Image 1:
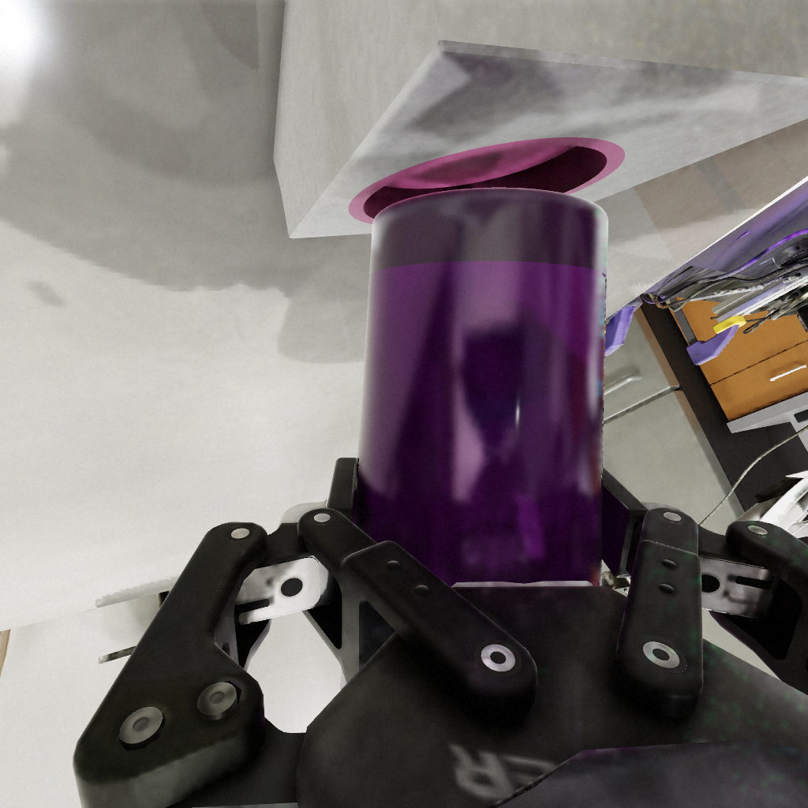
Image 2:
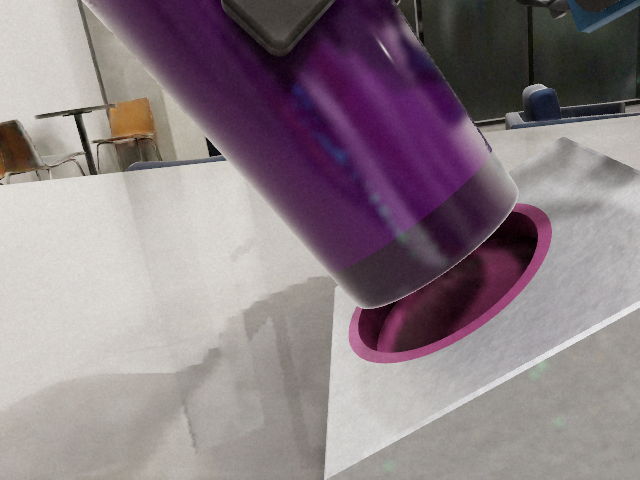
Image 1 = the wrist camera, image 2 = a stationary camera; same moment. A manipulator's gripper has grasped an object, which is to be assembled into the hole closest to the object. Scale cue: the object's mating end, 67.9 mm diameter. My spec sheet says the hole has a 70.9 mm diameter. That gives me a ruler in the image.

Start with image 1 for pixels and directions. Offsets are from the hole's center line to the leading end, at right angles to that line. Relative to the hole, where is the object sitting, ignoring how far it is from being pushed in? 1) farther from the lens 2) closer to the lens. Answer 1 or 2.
2
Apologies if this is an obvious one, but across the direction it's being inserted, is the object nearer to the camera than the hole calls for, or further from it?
nearer
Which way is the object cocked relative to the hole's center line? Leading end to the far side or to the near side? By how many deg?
4° to the far side
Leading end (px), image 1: (486,221)
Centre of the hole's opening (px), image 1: (479,192)
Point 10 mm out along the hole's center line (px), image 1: (483,227)
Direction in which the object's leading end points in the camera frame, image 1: [0.03, -0.99, -0.13]
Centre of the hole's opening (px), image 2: (440,276)
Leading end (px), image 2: (434,248)
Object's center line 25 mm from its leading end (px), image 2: (390,191)
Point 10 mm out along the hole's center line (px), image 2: (424,255)
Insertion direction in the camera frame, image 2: [0.61, 0.75, 0.26]
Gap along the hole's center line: 9.2 mm
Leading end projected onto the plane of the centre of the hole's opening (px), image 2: (449,268)
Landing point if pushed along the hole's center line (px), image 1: (482,188)
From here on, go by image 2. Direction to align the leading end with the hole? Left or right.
Left
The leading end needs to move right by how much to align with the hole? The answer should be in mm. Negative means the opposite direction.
-4.2
